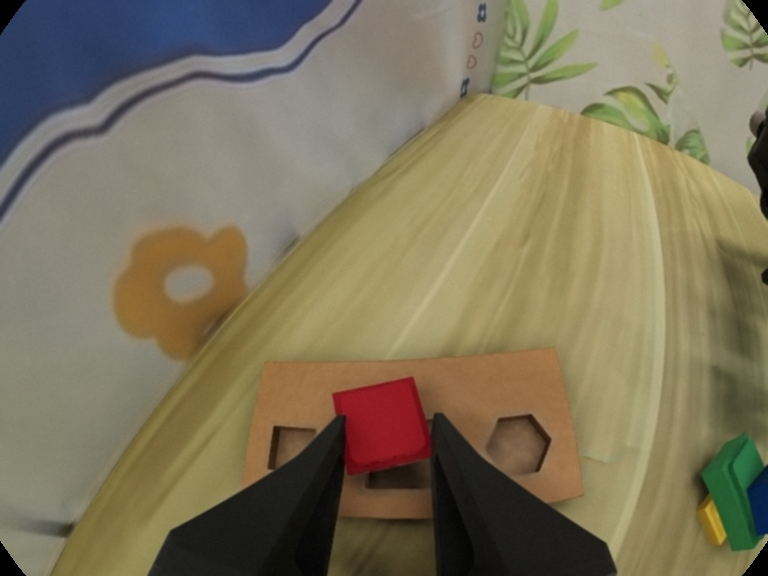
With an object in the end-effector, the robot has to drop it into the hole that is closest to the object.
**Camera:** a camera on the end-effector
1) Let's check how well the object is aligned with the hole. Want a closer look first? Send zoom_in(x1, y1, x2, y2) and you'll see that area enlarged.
zoom_in(300, 350, 490, 540)
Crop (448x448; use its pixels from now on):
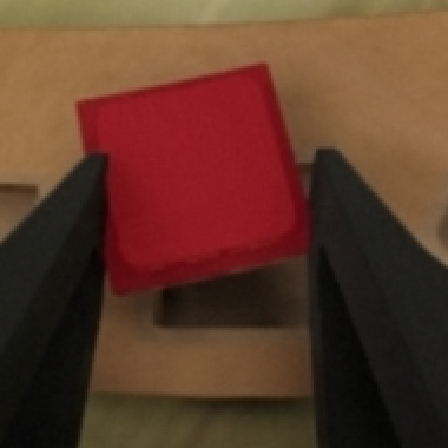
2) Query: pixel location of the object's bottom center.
[193, 186]
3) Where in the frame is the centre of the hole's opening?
[241, 245]
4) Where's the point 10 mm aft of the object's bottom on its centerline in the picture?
[193, 174]
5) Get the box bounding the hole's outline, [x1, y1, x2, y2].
[152, 161, 330, 326]
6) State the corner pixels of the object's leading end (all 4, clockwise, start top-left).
[83, 117], [262, 79], [312, 253], [118, 297]
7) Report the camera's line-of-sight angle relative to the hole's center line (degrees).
10
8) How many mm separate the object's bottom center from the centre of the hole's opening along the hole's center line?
Hard to tell from nearly end-on: probably 16 to 32 mm. A side view would help.
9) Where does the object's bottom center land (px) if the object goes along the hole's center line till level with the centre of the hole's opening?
[212, 217]
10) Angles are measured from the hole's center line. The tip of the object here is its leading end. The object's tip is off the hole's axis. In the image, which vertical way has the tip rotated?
Up
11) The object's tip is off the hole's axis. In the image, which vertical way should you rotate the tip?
Down
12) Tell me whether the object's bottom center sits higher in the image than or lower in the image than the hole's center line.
Higher
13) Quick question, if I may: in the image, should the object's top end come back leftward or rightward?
It should come back 7° leftward.
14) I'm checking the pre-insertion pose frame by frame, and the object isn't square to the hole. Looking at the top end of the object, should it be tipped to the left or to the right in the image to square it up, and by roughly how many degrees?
To the left, about 7°
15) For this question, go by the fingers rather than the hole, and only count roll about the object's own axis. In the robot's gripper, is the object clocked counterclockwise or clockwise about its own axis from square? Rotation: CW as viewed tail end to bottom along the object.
Counterclockwise
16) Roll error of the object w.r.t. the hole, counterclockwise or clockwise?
Counterclockwise
